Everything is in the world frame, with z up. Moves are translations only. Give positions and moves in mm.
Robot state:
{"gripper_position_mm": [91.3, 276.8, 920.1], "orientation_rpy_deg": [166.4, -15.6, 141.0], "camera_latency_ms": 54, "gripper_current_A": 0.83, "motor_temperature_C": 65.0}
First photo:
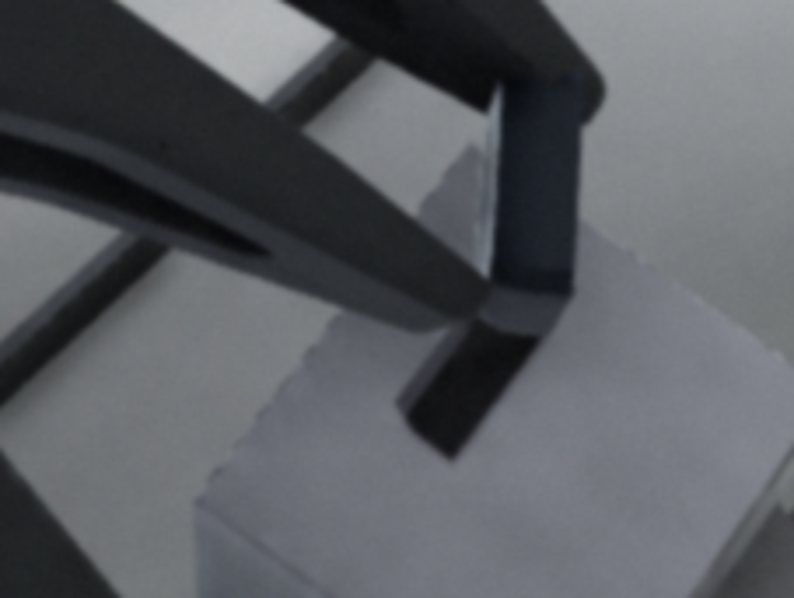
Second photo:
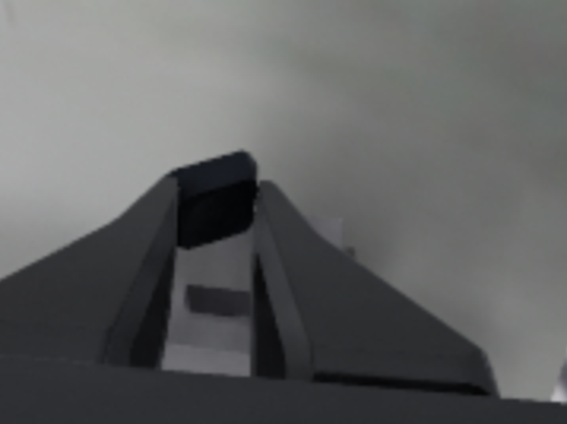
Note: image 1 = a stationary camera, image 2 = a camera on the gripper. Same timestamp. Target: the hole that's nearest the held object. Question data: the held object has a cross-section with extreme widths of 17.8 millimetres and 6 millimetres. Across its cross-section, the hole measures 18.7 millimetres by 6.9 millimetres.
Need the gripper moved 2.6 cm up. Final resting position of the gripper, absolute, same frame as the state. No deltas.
[91.3, 276.8, 946.1]
